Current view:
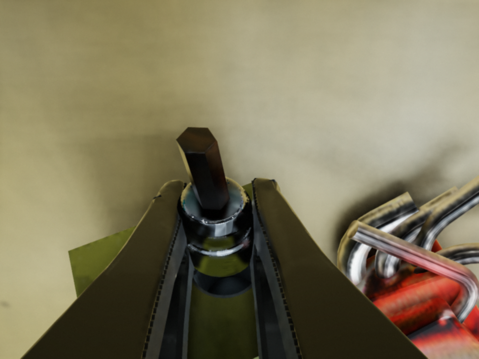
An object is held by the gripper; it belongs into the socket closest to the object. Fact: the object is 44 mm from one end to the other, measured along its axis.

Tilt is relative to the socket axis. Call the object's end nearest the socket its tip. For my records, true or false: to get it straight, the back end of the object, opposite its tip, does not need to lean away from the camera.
False
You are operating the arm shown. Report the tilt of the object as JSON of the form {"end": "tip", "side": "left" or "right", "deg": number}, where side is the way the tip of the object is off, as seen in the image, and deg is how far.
{"end": "tip", "side": "left", "deg": 2}
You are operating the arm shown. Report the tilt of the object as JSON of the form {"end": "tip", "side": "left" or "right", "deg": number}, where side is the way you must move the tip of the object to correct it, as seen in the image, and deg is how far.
{"end": "tip", "side": "right", "deg": 2}
